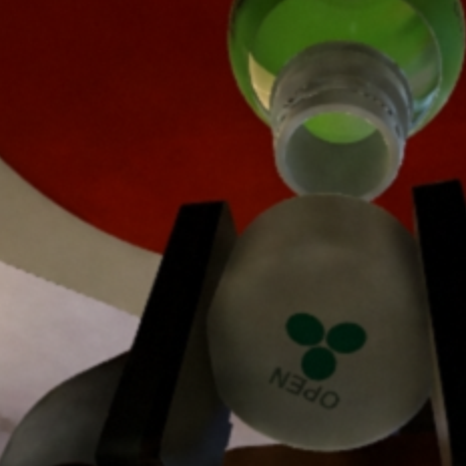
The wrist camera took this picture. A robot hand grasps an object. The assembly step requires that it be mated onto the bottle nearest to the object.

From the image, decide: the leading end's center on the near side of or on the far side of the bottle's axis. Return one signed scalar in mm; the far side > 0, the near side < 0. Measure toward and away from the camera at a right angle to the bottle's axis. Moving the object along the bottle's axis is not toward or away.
0.3
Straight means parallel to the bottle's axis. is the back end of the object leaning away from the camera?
no
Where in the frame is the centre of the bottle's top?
[337, 158]
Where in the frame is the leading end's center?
[327, 282]
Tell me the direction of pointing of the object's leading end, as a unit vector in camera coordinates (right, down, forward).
[0.05, -0.27, 0.96]
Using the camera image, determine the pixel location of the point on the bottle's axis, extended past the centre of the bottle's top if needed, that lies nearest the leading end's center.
[328, 281]
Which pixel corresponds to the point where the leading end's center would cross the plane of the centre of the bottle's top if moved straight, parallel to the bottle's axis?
[336, 159]
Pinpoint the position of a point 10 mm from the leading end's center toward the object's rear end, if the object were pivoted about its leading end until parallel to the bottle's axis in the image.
[323, 336]
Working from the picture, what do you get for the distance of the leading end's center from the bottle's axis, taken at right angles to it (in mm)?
0.3
